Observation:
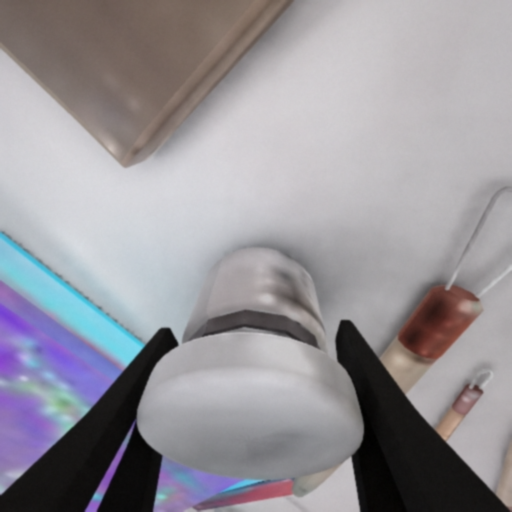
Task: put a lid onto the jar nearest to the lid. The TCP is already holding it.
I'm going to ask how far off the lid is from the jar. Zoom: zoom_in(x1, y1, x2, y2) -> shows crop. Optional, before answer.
zoom_in(100, 202, 410, 512)
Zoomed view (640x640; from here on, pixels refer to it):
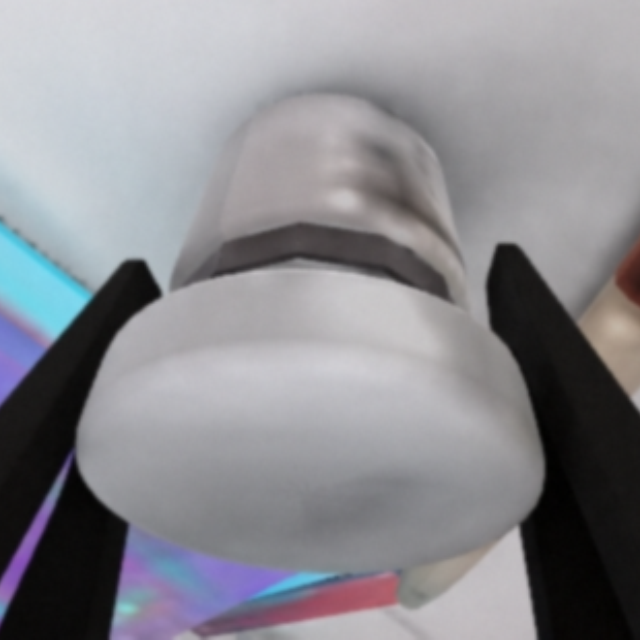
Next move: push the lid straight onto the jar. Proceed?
No. Tilt the lid's back end 3.9 degrees closer to the camera, pivoting on its leading end. Shift the lid 10.8 mm farther from the camera. Then slide it straight on.
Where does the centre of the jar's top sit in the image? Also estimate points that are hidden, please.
(315, 364)
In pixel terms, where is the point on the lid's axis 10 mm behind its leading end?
(307, 485)
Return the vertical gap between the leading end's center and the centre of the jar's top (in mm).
14.9
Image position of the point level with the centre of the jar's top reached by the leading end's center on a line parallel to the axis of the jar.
(317, 324)
